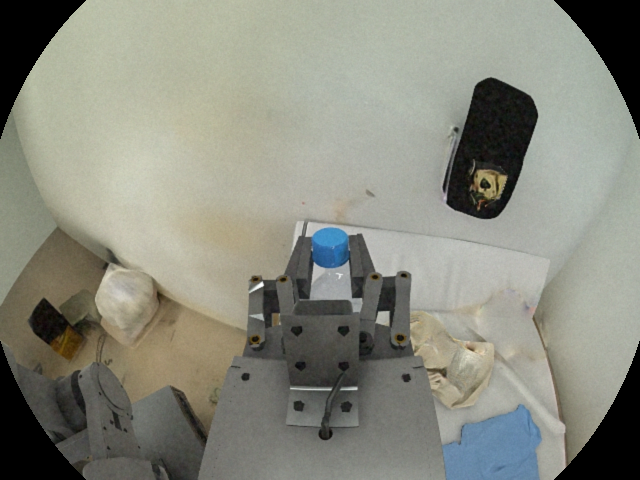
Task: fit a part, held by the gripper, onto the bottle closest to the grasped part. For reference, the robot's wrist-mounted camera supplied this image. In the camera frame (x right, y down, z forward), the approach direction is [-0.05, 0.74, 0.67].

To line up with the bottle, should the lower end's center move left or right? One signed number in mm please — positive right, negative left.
+9

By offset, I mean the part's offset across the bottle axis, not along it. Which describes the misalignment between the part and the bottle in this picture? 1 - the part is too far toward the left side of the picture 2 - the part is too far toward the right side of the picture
1

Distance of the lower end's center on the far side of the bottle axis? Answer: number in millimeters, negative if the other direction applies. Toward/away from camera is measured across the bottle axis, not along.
+6

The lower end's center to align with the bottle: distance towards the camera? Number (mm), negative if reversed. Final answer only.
+6

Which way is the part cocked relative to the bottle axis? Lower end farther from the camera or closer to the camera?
closer

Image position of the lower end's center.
(330, 255)

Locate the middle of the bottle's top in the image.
(339, 268)

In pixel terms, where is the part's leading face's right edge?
(349, 256)

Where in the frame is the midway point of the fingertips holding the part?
(330, 246)

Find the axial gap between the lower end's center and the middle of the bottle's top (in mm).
7

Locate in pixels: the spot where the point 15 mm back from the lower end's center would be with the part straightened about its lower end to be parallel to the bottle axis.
(332, 243)

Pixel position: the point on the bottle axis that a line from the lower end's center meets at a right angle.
(340, 262)

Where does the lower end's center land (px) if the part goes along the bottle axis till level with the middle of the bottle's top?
(330, 261)
